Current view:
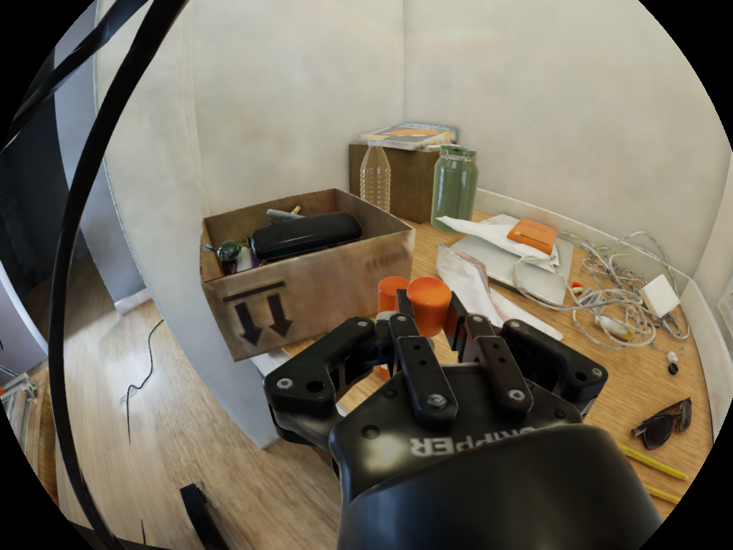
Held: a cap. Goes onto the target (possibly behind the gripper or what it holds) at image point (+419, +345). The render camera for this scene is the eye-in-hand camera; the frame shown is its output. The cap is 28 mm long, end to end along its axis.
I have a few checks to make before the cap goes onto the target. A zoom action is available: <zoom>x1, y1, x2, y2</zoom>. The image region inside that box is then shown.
<zoom>390, 250, 510, 370</zoom>
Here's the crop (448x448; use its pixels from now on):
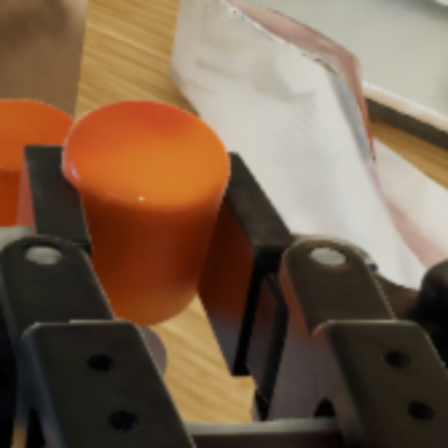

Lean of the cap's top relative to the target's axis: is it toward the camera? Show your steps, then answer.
Lower end at (124, 269)
20 mm back along its center line: (142, 184)
If it were straight, that would be at (139, 178)
The difference has a component of 5.6 px toward the camera
At about 3.84 px/mm, that's 5.6 / 3.84 = 1.5 mm
Its top leans asin(1.5 / 20) = 4° that way, so its lower end points away from the camera
Final answer: Yes

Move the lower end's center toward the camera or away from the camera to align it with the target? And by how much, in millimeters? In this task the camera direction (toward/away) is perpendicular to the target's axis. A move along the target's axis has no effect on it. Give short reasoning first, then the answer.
Lower end at (124, 269), target at (109, 354)
Gap along the axis ≈ 16.9 mm
Pushed straight on, it lands at (112, 335)
Its miss has a component of 18.9 px away from the camera
Scale that way ≈ 4.01 px/mm
Offset = 18.9 / 4.01 = 4.7 mm
Final answer: Toward, 4.7 mm

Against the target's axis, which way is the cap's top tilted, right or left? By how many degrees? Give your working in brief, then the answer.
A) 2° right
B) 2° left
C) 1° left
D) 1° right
Lower end at (124, 269)
20 mm back along its center line: (142, 184)
If it were straight, that would be at (139, 178)
The difference has a component of 3.9 px right
At about 6.26 px/mm, that's 3.9 / 6.26 = 0.6 mm
Its top leans asin(0.6 / 20) = 2° that way, so its lower end points left
Final answer: A

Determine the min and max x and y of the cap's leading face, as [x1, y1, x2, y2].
[47, 215, 199, 328]

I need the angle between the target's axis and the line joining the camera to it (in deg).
42°

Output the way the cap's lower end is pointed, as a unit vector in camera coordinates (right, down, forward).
[0.00, 0.79, 0.62]

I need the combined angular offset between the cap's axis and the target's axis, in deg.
5°
